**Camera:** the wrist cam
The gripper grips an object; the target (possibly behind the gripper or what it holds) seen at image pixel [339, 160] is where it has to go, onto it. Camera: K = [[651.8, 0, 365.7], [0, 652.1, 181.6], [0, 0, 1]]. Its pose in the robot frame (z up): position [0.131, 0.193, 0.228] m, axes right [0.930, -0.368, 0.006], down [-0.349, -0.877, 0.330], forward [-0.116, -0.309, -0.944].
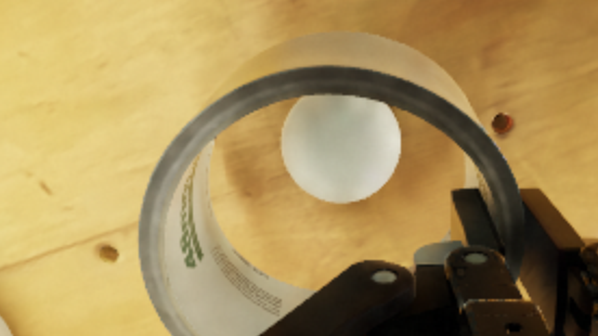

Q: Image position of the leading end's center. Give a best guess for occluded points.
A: [335, 179]
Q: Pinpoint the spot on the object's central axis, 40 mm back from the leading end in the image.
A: [328, 237]
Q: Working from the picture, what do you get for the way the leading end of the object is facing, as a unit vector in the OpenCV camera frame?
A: [0.00, -0.37, 0.93]
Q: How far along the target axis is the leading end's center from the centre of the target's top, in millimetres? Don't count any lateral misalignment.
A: 2.6 mm
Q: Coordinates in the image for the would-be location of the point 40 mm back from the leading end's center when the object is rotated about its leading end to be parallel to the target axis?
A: [328, 231]
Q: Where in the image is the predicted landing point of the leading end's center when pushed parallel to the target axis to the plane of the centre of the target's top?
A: [335, 176]
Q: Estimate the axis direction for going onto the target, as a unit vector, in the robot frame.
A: [0.00, 0.00, -1.00]
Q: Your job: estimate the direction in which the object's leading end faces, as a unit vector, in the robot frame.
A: [0.02, 0.03, -1.00]
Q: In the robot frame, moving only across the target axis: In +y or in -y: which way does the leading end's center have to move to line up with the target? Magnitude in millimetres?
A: +y, 4.3 mm
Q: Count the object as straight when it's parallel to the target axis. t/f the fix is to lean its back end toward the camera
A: true
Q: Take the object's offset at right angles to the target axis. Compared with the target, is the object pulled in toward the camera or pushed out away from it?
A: Pushed out
